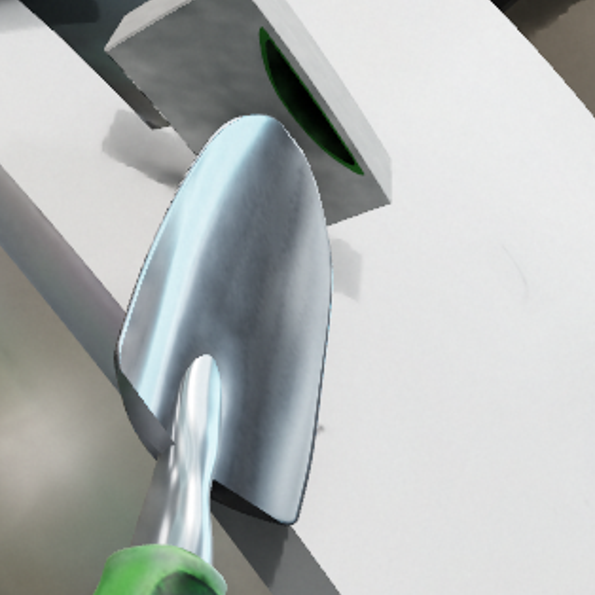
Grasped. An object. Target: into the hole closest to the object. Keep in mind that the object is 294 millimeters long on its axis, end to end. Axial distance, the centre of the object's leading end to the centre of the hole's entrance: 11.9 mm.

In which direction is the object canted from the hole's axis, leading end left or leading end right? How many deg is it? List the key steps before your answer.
Leading end at [290, 135]
50 mm back along its center line: [260, 233]
If it were straight, that would be at [276, 219]
The difference has a component of 14.5 px left
At about 3.57 px/mm, that's 14.5 / 3.57 = 4.1 mm
Its tail end leans asin(4.1 / 50) = 5° that way, so its leading end points right
Answer: 5 degrees right

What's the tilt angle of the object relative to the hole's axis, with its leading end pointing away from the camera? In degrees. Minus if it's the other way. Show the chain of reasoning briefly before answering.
Leading end at [290, 135]
50 mm back along its center line: [260, 233]
If it were straight, that would be at [276, 219]
The difference has a component of 18.3 px farther from the camera
At about 2.74 px/mm, that's 18.3 / 2.74 = 6.7 mm
Its tail end leans asin(6.7 / 50) = 8° that way, so its leading end points closer to the camera
Answer: -8

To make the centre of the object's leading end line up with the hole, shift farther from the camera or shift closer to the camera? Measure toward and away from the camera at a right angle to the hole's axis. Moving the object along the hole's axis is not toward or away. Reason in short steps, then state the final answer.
Leading end at [290, 135], hole at [304, 108]
Gap along the axis ≈ 11.9 mm
Pushed straight in, it lands at [293, 119]
Its miss has a component of 12.4 px farther from the camera
Scale that way ≈ 2.49 px/mm
Offset = 12.4 / 2.49 = 5.0 mm
Answer: Closer

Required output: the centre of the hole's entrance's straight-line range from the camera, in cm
29.1 cm

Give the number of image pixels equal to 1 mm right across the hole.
3.1

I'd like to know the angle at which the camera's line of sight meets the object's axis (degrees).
38
